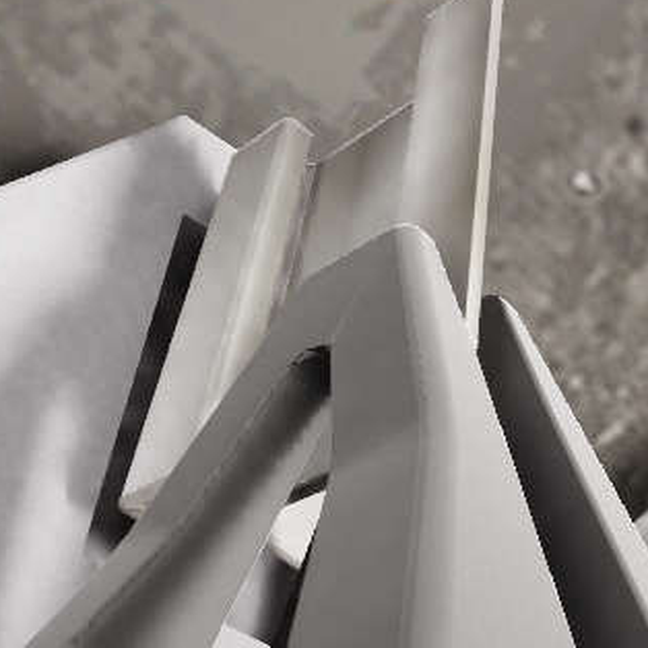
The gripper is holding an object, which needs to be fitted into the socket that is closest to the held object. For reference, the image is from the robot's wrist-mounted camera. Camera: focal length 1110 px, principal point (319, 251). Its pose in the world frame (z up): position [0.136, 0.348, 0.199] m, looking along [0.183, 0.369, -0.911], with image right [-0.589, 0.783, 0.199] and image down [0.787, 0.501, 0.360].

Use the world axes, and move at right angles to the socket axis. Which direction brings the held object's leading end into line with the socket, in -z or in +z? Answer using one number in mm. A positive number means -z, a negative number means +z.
-1.7
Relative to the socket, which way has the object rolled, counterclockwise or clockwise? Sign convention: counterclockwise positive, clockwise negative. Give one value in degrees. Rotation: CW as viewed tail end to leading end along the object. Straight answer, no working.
0
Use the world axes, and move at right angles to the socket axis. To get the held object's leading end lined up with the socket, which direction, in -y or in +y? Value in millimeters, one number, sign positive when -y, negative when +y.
-1.5
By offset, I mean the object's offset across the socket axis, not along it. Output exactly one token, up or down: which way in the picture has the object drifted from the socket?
up
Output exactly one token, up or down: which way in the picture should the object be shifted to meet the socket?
down
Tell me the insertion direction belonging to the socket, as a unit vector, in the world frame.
[0.89, 0.00, -0.46]
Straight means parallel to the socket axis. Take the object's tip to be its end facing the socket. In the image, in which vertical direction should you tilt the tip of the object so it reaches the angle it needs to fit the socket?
Down
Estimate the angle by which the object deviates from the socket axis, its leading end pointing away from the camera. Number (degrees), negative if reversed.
-1
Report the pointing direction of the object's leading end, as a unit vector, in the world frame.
[0.85, -0.13, -0.52]
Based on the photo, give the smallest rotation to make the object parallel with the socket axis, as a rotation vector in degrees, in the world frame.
[3, -4, 7]
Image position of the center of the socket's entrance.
(290, 444)
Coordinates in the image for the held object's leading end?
(312, 407)
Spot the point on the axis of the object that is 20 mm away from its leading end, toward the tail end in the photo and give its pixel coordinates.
(425, 353)
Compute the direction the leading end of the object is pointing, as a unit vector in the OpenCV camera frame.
[-0.70, 0.41, 0.58]
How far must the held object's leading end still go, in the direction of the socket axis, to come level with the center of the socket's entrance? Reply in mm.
6.4 mm
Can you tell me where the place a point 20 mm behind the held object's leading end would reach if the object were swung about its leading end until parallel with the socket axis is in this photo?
(411, 333)
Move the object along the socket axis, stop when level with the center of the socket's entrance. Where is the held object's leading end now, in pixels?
(283, 428)
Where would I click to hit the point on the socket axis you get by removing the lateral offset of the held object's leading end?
(319, 423)
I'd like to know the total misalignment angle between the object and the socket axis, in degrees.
9
